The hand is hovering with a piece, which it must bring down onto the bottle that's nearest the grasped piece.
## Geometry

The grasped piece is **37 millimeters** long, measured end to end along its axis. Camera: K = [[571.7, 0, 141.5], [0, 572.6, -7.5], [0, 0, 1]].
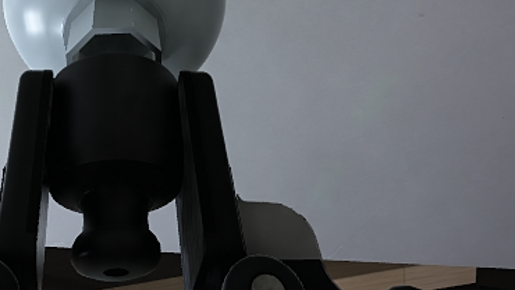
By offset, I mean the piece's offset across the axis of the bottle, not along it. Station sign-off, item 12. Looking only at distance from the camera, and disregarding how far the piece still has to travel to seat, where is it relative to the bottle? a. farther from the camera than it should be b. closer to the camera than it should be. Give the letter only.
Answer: a
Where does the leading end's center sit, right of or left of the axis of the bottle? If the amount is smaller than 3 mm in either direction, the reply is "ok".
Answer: ok
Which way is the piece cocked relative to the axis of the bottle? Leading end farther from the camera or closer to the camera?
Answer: Closer
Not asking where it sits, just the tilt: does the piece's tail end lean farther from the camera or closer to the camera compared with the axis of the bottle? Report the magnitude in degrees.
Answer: Farther, 24 deg
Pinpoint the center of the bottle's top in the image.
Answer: (114, 70)
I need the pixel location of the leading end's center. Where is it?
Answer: (114, 89)
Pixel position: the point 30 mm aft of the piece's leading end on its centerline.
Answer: (115, 232)
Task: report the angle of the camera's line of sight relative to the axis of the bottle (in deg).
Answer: 31 deg
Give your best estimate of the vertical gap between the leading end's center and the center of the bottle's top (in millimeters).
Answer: 6.1 mm
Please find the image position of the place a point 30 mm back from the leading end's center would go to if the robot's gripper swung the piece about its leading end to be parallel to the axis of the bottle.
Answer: (113, 188)
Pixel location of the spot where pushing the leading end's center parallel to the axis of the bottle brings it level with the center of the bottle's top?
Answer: (114, 74)
